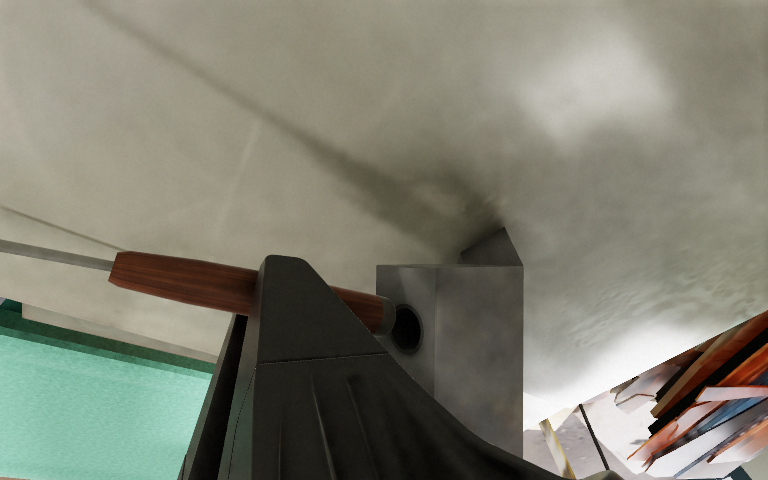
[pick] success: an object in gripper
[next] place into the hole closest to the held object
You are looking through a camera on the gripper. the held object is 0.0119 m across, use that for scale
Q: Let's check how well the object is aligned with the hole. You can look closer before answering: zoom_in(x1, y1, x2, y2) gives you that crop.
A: zoom_in(320, 250, 450, 380)
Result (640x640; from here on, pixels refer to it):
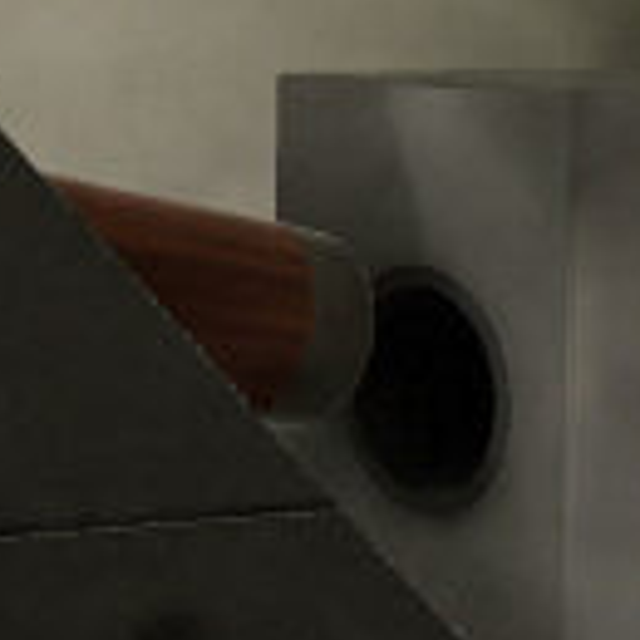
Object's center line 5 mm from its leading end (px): x=263, y=322

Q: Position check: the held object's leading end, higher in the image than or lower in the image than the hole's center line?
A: Higher

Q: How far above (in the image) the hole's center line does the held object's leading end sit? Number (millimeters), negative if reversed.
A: 4
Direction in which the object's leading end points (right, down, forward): [0.78, 0.26, 0.56]
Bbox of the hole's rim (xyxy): [351, 284, 495, 496]
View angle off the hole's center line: 47°
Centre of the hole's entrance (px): x=420, y=389
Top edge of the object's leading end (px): x=332, y=243
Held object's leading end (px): x=328, y=334
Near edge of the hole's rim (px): x=493, y=380

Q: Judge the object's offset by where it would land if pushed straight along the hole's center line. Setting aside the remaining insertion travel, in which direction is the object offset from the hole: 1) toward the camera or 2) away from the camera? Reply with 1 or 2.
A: 2

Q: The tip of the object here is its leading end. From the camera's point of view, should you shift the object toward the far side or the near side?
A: The near side
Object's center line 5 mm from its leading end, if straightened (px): x=265, y=342

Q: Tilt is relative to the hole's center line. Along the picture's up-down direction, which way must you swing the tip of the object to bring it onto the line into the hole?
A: Upward

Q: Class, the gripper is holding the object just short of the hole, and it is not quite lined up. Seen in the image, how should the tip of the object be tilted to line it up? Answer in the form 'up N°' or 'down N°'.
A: up 14°
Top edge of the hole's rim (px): x=404, y=285
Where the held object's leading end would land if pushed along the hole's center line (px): x=377, y=327
